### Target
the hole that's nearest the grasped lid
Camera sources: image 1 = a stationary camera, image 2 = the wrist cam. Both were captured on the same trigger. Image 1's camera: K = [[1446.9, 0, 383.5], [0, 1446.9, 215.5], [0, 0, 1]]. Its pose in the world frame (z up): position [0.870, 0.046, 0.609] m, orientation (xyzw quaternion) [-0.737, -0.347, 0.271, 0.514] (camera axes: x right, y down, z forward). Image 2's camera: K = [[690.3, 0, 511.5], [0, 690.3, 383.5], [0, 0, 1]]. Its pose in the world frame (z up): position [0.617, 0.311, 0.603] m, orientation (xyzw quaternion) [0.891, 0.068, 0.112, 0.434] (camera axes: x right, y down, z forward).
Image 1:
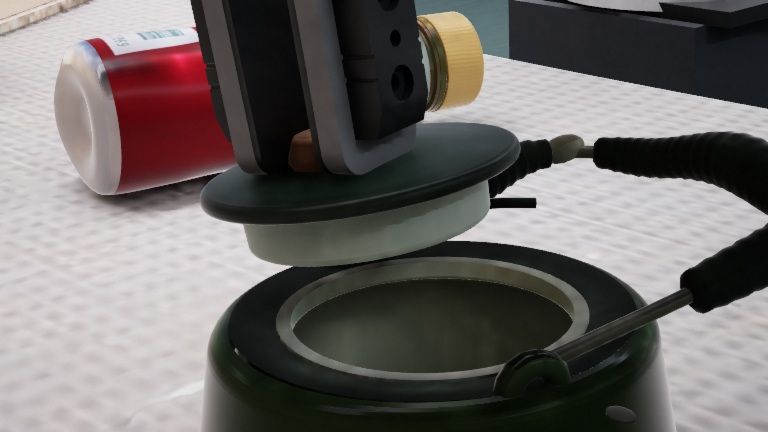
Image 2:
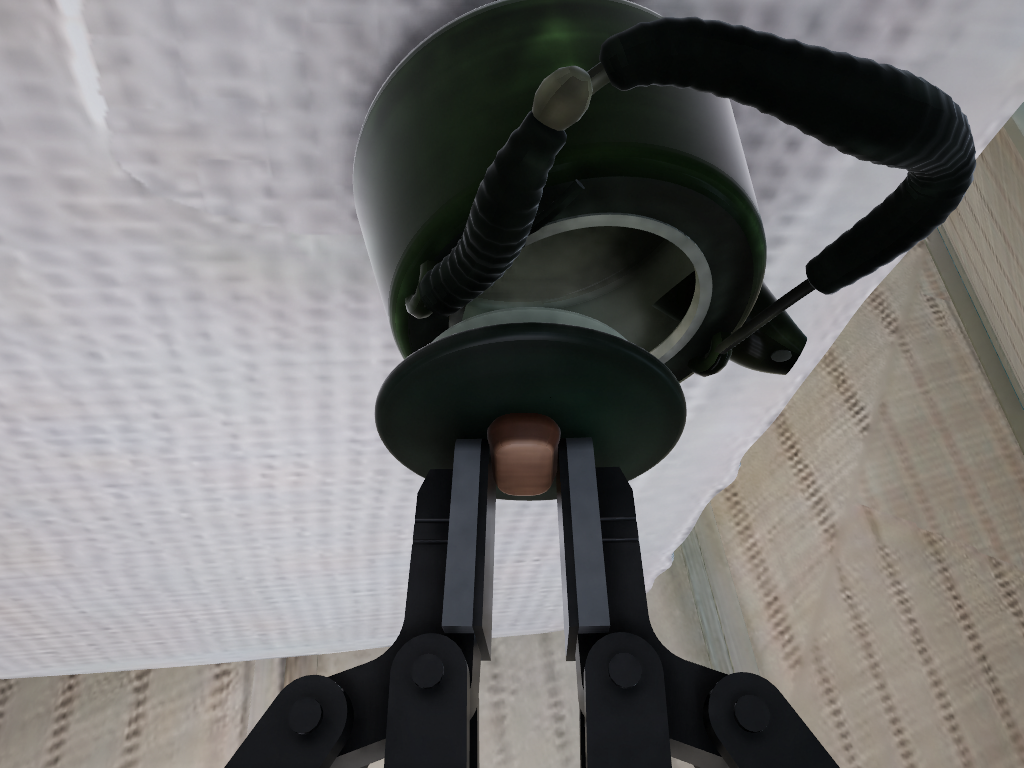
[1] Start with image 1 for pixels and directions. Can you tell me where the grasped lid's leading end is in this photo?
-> (370, 228)
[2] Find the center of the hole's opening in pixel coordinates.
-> (432, 310)
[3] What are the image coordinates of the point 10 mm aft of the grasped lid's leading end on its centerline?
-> (361, 178)
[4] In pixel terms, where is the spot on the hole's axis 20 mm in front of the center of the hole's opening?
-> (428, 211)
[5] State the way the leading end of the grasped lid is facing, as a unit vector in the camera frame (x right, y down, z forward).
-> [0.17, 0.95, 0.25]
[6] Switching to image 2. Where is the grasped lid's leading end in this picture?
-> (529, 379)
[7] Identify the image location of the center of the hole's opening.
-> (581, 321)
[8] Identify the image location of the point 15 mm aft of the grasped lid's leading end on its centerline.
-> (529, 440)
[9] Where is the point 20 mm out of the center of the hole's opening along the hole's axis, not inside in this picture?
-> (600, 392)
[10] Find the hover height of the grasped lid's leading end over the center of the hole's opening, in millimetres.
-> 14
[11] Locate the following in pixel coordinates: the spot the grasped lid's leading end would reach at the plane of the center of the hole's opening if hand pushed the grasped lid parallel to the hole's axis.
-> (519, 330)
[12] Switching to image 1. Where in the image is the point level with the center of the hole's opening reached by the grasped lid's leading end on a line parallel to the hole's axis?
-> (373, 296)
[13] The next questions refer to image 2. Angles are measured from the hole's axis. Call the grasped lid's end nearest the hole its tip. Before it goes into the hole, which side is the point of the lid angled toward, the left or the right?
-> It's angled toward the right.
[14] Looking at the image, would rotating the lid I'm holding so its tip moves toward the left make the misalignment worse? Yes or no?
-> No
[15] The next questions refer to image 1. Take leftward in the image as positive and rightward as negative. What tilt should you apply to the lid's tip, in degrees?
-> 7°
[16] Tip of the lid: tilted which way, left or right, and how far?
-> 7° to the right
